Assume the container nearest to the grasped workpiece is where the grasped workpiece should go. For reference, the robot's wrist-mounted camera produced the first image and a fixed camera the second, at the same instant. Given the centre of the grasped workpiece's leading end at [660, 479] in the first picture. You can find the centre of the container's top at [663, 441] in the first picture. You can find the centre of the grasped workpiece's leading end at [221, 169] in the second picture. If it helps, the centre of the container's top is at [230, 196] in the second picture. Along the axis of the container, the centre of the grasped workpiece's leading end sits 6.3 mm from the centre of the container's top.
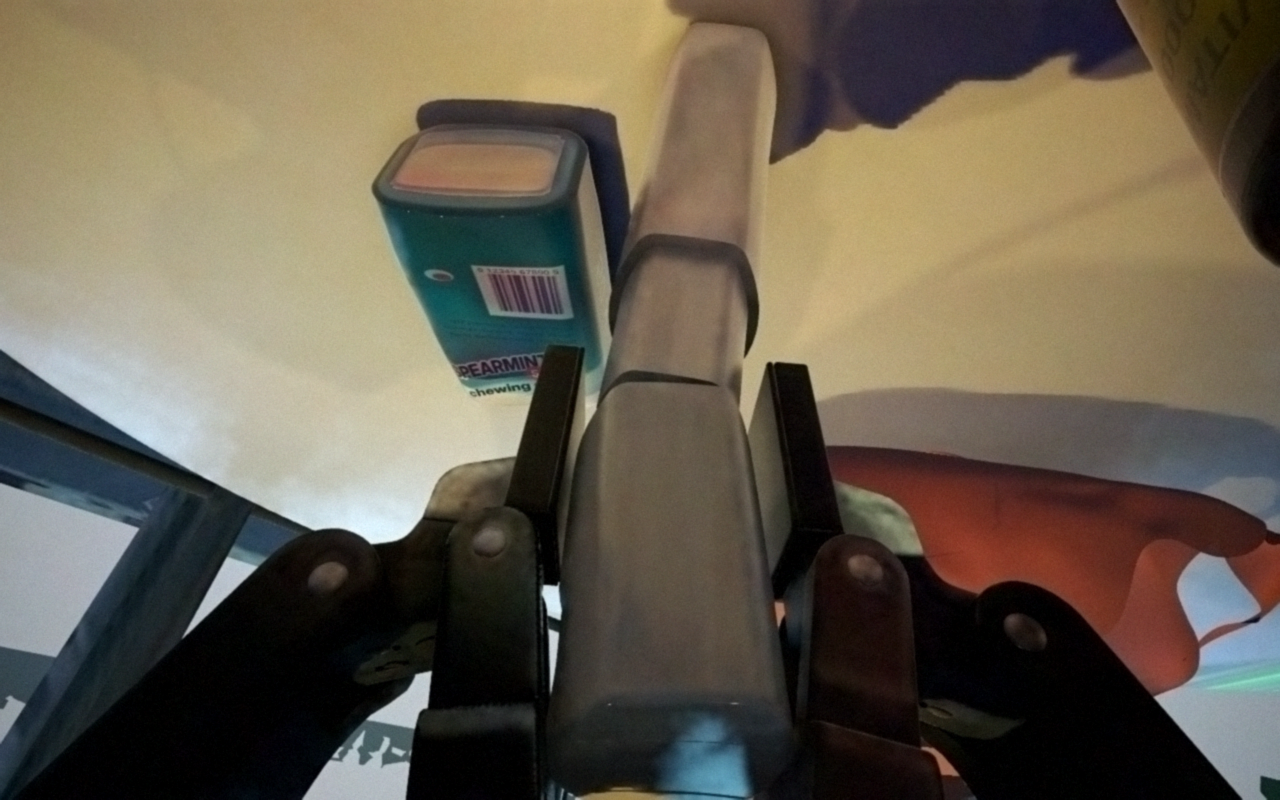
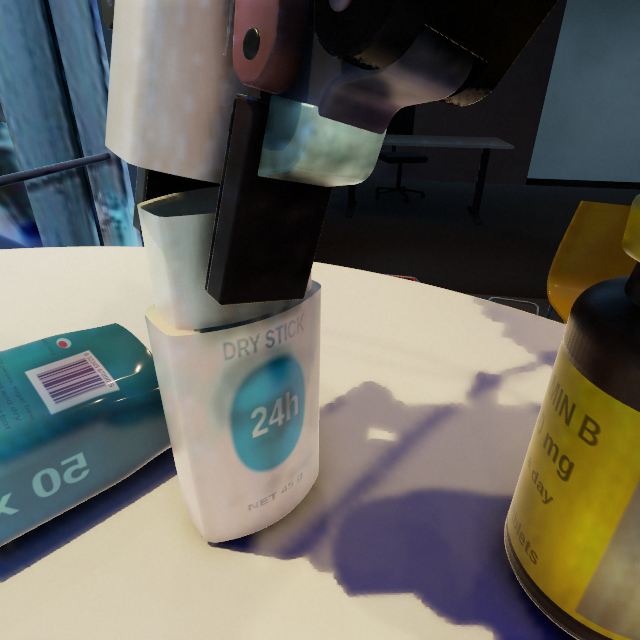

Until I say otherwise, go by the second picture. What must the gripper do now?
Tilt the grasped workpiece's tail end 16° to the left, pivoting on its leading end. Shift the grasped workpiece 1 mm to the right and 1 mm further from the camera. Then push it straight on.
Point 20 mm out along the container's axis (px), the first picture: [645, 554]
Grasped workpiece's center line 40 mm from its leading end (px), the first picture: [665, 742]
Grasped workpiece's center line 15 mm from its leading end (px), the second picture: [233, 97]
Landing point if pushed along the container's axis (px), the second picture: [223, 198]
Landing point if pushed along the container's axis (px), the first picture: [665, 447]
